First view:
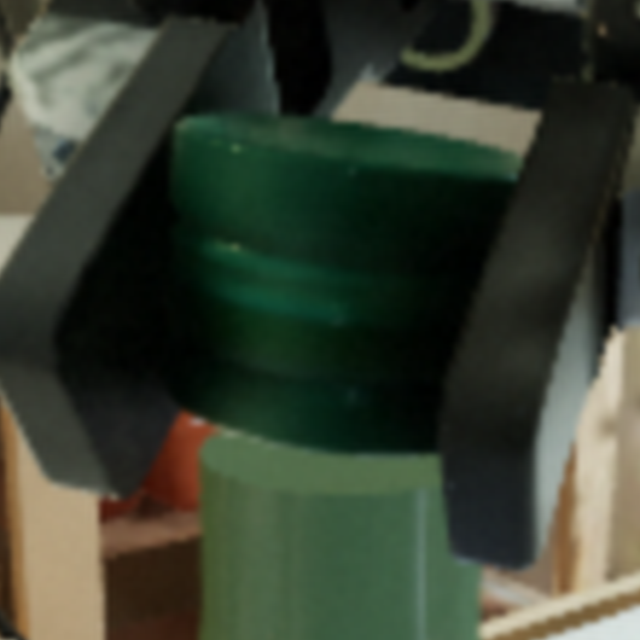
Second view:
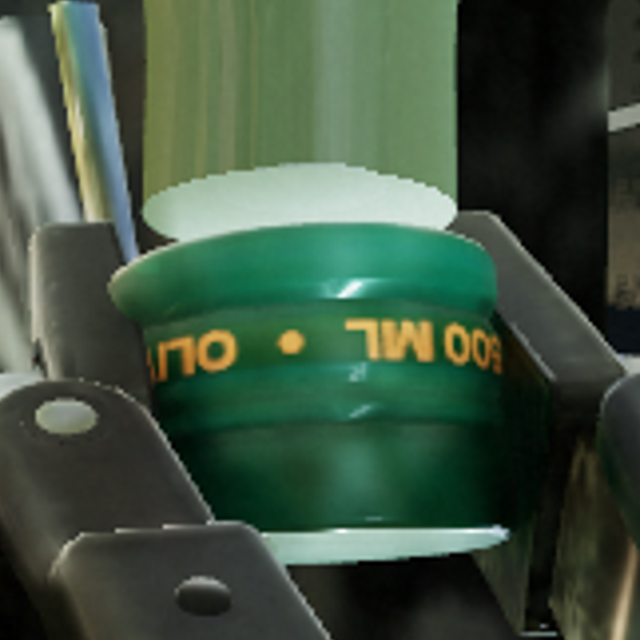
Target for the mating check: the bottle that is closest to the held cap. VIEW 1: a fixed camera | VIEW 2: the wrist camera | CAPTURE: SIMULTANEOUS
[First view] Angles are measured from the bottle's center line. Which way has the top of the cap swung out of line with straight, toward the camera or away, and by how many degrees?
Toward the camera, 2°
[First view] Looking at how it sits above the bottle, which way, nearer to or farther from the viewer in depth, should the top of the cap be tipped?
Away from the viewer
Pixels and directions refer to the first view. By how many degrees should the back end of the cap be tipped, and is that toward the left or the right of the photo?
4°, toward the left.
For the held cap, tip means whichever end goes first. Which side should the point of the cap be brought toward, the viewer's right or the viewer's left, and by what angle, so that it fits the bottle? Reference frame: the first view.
The viewer's right, 4°
